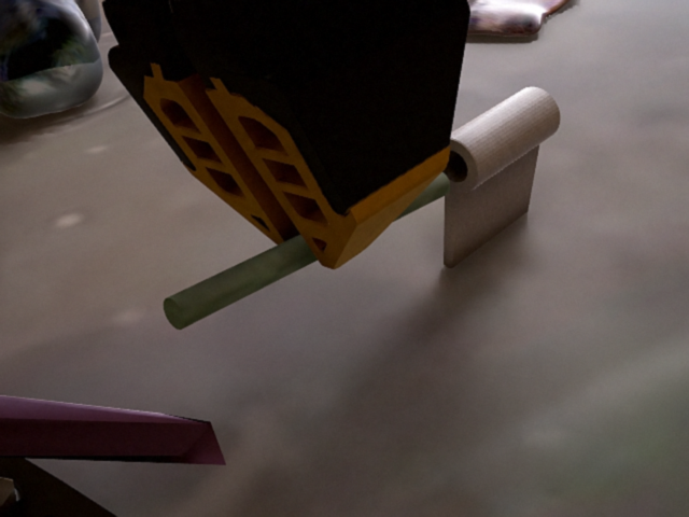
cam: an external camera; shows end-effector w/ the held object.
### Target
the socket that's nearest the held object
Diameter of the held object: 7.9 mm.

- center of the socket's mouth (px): [453, 166]
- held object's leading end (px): [439, 183]
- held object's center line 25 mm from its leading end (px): [383, 211]
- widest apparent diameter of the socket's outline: 35 px
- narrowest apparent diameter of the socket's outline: 24 px
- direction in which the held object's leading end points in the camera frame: [0.69, -0.36, 0.62]
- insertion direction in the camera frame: [0.68, -0.45, 0.57]
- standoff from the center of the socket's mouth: 8 mm
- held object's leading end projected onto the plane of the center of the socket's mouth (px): [456, 172]

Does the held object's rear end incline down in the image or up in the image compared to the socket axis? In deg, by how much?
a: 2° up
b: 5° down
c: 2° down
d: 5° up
d

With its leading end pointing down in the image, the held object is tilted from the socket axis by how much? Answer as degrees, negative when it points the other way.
5

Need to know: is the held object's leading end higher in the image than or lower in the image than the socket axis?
lower

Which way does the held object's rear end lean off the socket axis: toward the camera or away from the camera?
toward
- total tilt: 6°
